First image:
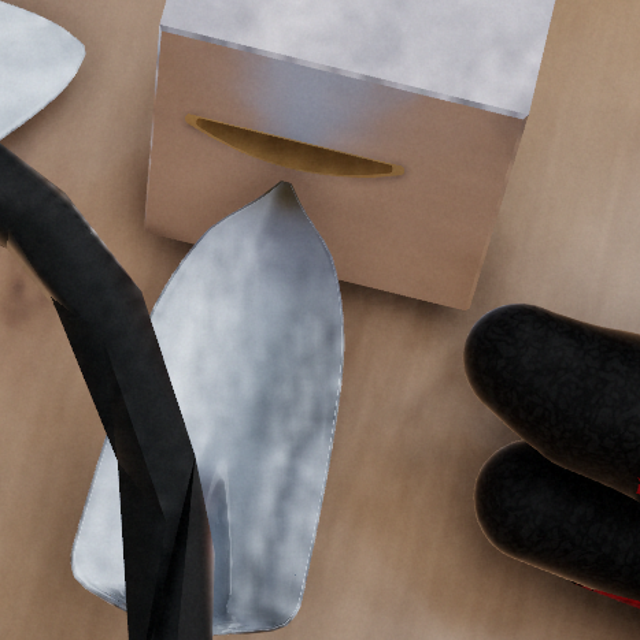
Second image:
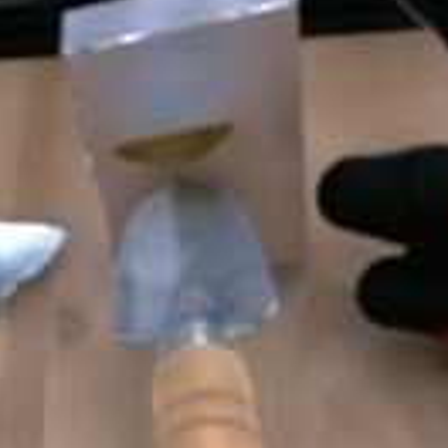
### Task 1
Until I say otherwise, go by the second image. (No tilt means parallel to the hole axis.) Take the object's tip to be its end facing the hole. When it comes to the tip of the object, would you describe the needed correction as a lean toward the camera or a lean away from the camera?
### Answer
Toward
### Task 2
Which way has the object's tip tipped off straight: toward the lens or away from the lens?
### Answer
Away from the lens, by 6°.
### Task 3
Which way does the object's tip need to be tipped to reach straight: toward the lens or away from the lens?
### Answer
Toward the lens, by 6°.
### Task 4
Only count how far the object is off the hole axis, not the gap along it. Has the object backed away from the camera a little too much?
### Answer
Yes
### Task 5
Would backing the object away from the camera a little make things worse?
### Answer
Yes
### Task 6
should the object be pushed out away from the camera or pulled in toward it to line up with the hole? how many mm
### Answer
pulled in toward the camera, 6 mm
